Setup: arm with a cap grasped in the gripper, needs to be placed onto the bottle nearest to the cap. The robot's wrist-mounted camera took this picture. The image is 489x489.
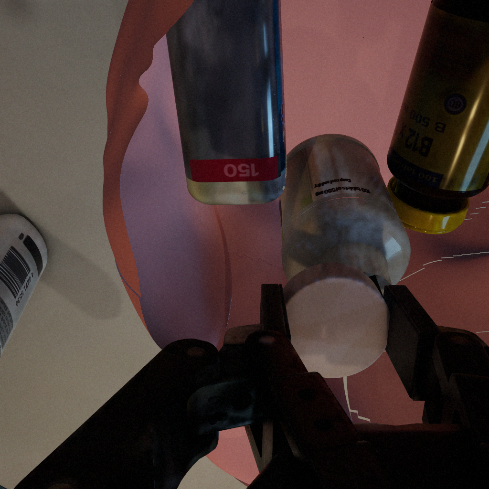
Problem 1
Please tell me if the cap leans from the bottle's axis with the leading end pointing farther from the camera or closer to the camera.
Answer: Farther

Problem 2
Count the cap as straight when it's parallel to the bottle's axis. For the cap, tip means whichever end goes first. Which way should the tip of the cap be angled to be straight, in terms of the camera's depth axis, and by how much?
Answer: Toward the camera, 20°

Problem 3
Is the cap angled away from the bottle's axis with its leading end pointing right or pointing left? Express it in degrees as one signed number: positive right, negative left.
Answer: -4

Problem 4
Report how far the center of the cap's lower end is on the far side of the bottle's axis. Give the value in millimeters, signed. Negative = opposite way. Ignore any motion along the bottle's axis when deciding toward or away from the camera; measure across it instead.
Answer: -8.9

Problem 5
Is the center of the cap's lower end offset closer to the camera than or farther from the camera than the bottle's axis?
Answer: Closer

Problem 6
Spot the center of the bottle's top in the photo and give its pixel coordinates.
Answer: (355, 300)

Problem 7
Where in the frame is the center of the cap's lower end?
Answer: (329, 312)

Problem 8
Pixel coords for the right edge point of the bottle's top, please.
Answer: (395, 293)

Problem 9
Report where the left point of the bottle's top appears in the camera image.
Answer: (316, 307)

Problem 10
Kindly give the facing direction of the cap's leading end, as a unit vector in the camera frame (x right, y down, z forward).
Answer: [0.03, -0.31, 0.95]

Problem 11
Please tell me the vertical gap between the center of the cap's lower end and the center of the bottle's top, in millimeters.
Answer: 11.8 mm

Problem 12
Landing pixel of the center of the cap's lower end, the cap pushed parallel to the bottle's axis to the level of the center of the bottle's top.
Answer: (325, 289)
